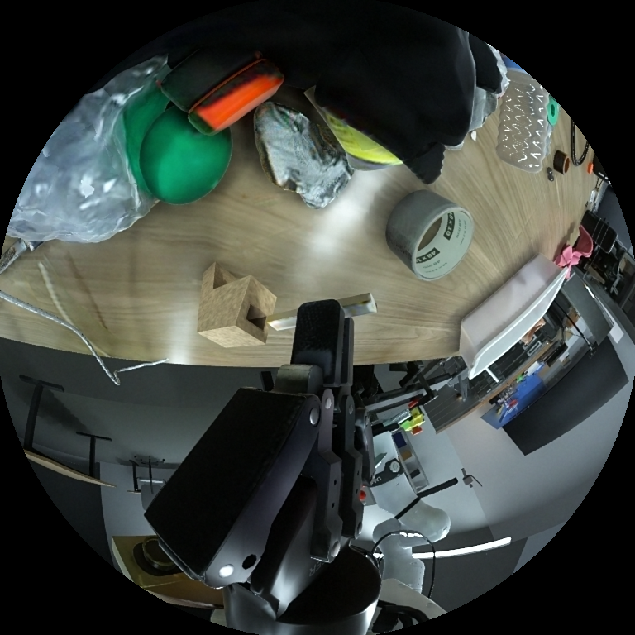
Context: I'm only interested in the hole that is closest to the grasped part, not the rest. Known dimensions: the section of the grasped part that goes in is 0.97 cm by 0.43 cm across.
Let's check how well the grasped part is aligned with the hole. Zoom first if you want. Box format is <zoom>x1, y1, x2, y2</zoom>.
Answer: <zoom>230, 270, 330, 370</zoom>
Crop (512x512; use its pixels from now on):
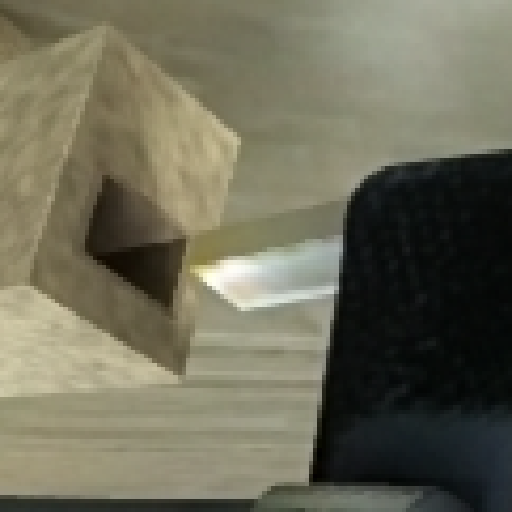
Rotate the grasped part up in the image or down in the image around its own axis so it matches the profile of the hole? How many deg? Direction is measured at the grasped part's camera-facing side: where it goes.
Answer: down, 6°
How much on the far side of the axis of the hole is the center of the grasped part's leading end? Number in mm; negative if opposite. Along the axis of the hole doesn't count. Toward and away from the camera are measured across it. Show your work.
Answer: Leading end at [214, 274], hole at [137, 243]
Gap along the axis ≈ 11.5 mm
Pushed straight in, it lands at [140, 286]
Its miss has a component of 4.5 px toward the camera
Scale that way ≈ 6.01 px/mm
Offset = 4.5 / 6.01 = 0.7 mm
Final answer: -0.7
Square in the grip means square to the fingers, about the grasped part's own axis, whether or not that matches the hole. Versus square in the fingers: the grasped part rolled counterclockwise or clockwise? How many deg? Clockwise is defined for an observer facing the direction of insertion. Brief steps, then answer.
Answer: Across its leading end, its midline runs from [210, 291] to [219, 257]
Square in the fingers, that would run from [212, 292] to [217, 256]
So it's rolled about 10° clockwise
Final answer: clockwise, 10°
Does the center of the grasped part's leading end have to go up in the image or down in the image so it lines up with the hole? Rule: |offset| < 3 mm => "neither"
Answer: up
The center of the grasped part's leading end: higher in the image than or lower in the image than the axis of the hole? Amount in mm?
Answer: lower, 4.8 mm
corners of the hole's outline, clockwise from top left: [104, 173], [189, 236], [170, 310], [81, 250]
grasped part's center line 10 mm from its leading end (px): [289, 258]
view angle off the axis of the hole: 46°
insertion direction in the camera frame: [-0.87, 0.13, 0.48]
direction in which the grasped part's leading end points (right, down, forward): [-0.88, 0.18, 0.43]
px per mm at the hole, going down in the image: 8.8
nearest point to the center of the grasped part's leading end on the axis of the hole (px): [211, 229]
